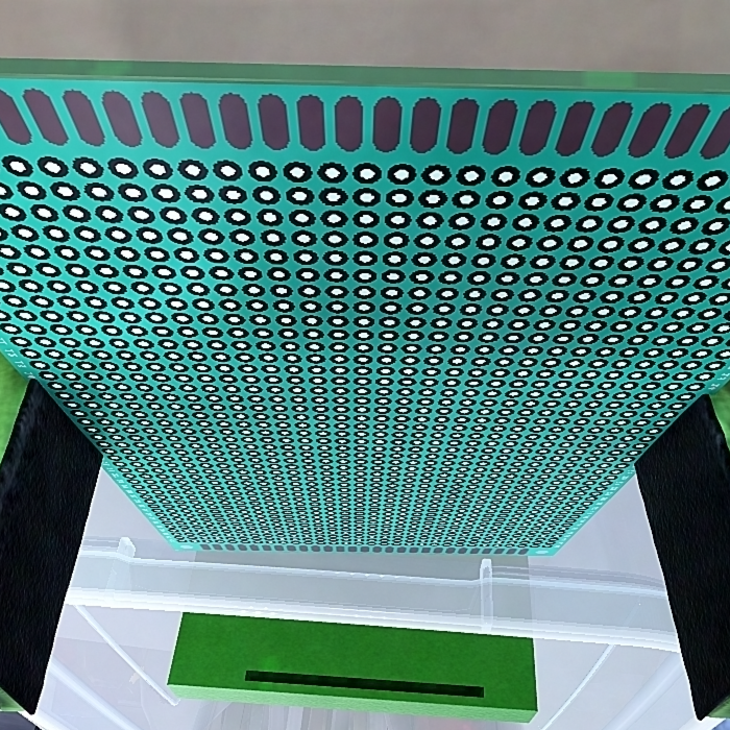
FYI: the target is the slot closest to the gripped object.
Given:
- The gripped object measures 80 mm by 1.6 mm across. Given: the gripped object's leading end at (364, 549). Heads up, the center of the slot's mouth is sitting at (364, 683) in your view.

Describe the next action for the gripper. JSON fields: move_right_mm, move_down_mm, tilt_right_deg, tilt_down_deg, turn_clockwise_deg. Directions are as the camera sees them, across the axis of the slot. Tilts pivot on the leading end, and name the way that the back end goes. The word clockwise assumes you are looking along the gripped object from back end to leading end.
{"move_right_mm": -0.4, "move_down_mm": -2.9, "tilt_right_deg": -1, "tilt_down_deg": -10, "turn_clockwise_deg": 3}
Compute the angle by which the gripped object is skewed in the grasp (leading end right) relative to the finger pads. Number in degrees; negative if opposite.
0
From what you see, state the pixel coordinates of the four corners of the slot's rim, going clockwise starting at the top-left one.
(246, 670), (483, 687), (484, 697), (244, 680)
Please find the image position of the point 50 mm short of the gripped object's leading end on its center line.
(369, 466)
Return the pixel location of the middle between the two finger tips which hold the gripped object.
(368, 349)
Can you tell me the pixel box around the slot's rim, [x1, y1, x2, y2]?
[244, 670, 484, 697]
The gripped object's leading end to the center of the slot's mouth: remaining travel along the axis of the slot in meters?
Hard to tell when looking along the axis: roughly 0.1000 to 0.1280 m. A look from the side would settle it.
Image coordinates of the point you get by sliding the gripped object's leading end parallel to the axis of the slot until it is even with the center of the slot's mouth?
(365, 692)
